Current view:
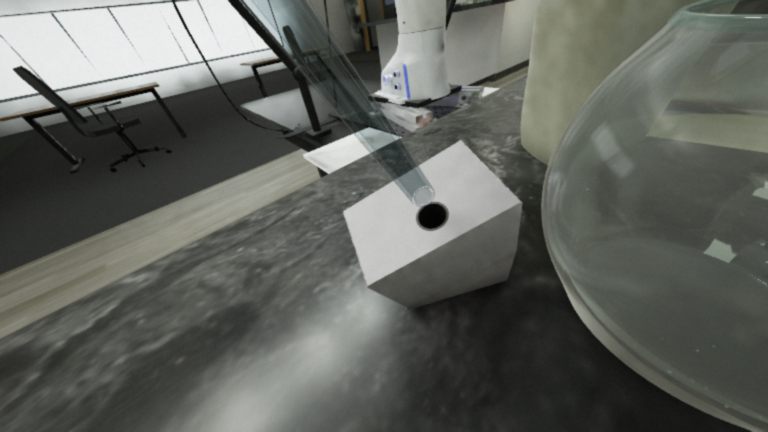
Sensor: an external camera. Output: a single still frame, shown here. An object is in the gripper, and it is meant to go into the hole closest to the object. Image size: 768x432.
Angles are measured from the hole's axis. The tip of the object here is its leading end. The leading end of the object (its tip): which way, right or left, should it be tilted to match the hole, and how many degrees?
Left, 6°
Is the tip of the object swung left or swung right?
It's swung right.
